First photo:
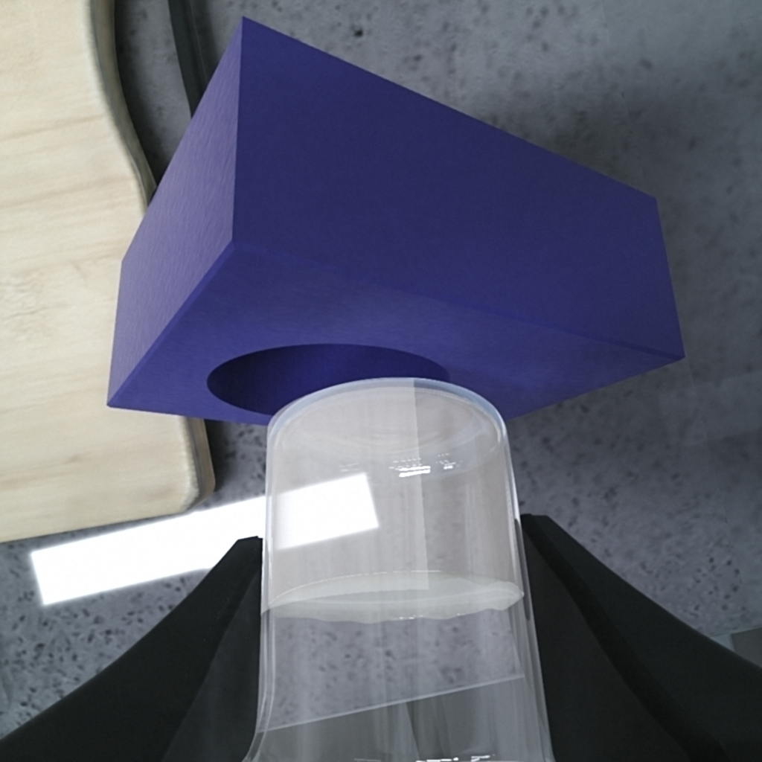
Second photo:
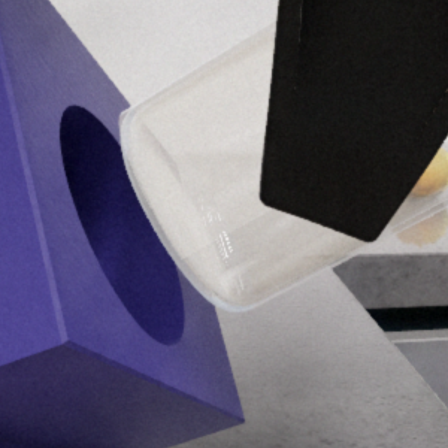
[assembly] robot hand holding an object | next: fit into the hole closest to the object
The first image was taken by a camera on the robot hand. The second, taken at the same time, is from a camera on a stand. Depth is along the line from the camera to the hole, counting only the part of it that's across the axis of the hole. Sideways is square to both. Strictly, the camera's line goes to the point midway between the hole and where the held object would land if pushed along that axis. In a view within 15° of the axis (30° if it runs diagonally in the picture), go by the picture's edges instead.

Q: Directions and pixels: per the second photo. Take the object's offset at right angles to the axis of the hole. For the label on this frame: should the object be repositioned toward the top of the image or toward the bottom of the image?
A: Top
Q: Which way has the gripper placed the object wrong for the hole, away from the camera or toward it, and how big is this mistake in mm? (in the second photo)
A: Away from the camera, 10.4 mm.
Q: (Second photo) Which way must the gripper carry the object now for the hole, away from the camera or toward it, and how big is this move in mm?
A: Toward the camera, 10.4 mm.
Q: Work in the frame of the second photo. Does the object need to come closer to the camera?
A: Yes.
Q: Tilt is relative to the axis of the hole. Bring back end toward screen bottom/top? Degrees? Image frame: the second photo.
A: Toward screen bottom, 8°
